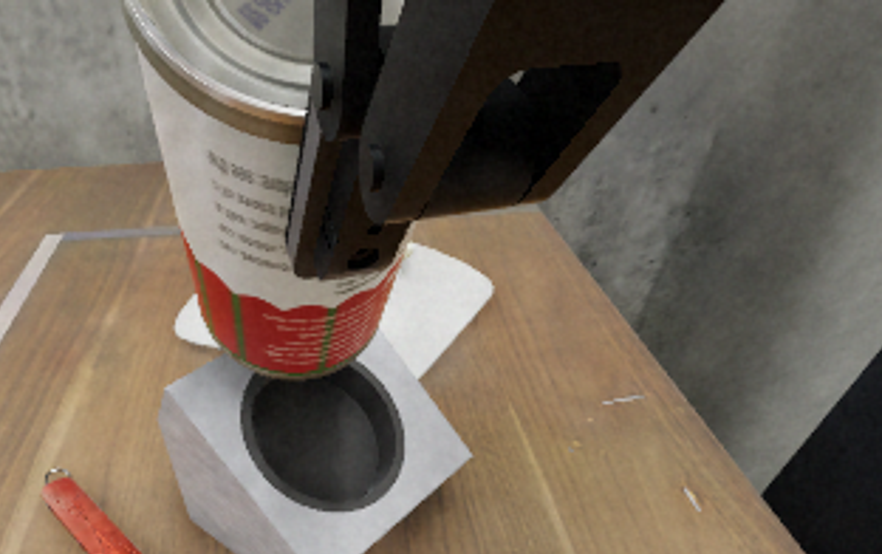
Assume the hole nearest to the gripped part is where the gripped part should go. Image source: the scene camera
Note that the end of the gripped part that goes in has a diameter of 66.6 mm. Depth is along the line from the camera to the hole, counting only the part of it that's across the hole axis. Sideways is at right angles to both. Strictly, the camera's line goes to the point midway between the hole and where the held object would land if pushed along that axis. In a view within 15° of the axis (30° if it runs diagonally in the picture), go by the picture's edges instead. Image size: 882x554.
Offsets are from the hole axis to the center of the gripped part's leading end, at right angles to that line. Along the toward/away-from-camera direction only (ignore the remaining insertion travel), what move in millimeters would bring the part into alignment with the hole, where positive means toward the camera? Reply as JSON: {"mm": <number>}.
{"mm": 7}
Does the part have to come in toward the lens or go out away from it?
in
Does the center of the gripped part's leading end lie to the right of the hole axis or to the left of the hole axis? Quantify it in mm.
41 mm left
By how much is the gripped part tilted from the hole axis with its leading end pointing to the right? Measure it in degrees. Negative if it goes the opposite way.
11
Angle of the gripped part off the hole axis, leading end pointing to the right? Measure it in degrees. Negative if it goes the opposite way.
11
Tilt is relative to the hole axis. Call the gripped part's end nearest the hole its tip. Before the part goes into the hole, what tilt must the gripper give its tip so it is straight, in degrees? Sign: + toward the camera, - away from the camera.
+15°
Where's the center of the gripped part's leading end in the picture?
(291, 291)
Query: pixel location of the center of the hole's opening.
(327, 427)
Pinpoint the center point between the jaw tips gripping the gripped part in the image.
(289, 108)
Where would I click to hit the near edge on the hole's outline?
(289, 486)
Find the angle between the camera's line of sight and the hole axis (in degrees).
34
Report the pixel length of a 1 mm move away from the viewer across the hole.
1.9
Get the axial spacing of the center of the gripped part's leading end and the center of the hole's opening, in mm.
43
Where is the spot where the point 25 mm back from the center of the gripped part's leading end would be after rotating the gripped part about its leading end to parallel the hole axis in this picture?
(318, 240)
